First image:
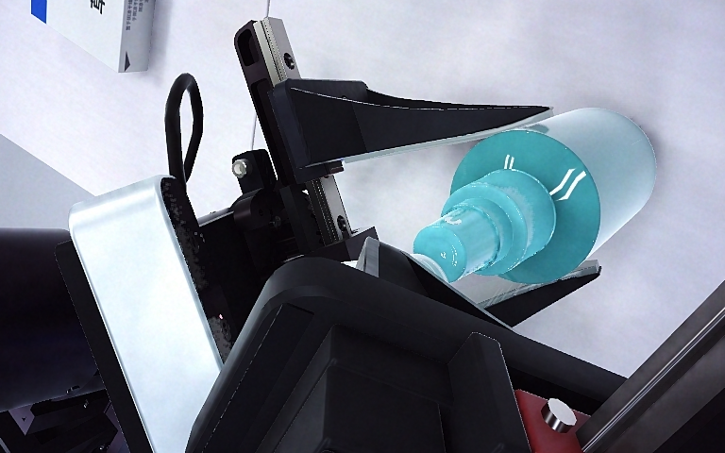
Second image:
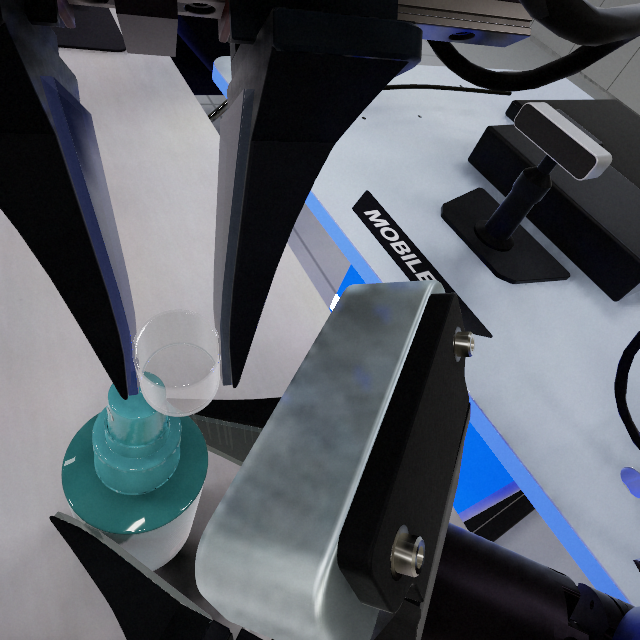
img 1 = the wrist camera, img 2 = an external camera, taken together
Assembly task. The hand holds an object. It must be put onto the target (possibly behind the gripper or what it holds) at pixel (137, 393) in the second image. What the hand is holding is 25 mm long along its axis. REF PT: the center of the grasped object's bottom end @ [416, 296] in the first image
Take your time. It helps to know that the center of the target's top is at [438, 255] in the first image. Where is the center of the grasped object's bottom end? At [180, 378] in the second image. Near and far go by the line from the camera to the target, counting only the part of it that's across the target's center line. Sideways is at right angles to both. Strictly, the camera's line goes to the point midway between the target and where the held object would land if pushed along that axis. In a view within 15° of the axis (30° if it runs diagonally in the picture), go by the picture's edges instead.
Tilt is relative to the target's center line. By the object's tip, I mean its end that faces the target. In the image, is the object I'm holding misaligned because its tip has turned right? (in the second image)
Yes

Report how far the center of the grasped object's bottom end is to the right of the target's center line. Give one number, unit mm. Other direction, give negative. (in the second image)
10.6

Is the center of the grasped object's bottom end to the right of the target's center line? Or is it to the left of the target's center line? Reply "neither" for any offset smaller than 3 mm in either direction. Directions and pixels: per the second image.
Right

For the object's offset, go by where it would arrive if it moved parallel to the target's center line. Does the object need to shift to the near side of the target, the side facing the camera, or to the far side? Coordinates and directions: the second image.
near

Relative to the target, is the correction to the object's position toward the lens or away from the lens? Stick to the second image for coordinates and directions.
Toward the lens

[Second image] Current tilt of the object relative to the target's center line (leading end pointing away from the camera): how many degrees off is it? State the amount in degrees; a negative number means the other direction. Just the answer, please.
15

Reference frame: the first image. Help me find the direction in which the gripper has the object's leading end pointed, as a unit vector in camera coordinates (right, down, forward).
[0.70, -0.02, 0.71]

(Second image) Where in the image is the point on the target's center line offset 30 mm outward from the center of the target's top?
[137, 325]

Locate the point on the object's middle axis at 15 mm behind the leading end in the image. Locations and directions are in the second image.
[178, 361]

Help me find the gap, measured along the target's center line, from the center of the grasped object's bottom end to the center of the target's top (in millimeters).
3.1

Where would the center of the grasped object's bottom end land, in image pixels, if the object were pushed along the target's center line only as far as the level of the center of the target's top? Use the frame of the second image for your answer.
[179, 384]

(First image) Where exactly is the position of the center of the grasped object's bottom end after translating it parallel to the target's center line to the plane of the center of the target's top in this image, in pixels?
[423, 292]

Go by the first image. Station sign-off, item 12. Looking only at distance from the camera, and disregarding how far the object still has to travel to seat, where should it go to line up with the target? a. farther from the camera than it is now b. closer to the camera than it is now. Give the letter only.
b
